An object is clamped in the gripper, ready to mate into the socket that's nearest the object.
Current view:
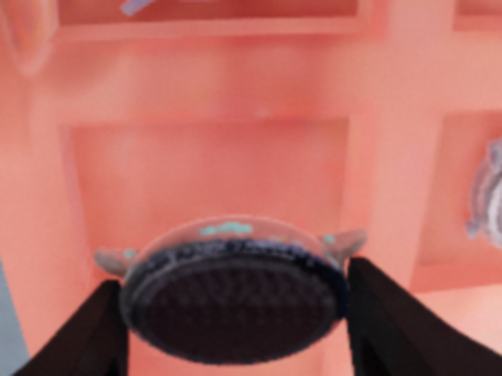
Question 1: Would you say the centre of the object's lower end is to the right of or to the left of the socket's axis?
right
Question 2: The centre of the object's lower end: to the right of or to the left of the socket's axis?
right
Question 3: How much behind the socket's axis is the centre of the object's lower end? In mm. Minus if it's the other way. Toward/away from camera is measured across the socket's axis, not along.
-6.9
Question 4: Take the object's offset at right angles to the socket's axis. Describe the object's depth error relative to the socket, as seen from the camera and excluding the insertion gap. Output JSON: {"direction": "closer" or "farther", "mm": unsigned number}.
{"direction": "closer", "mm": 6.9}
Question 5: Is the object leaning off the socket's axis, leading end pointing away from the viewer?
no
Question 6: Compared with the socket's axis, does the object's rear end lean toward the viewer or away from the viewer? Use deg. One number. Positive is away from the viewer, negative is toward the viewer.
14
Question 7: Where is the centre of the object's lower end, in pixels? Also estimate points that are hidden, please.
(233, 271)
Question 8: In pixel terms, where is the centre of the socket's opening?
(211, 222)
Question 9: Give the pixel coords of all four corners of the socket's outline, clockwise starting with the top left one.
(53, 121), (363, 112), (343, 301), (87, 307)
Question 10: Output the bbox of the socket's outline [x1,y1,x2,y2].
[53, 112, 363, 307]
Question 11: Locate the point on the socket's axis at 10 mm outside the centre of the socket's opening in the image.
(211, 248)
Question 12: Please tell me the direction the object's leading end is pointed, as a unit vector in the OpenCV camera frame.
[-0.01, -0.60, 0.80]
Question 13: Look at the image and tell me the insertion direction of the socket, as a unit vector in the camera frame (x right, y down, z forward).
[-0.01, -0.40, 0.92]
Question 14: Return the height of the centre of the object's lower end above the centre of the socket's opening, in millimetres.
26.7 mm
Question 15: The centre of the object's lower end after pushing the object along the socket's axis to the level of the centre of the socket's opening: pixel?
(230, 198)
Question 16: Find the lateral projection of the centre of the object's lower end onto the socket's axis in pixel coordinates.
(211, 298)
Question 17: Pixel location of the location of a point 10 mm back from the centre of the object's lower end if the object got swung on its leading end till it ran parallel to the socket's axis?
(235, 306)
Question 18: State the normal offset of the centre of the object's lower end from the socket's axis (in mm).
8.2 mm
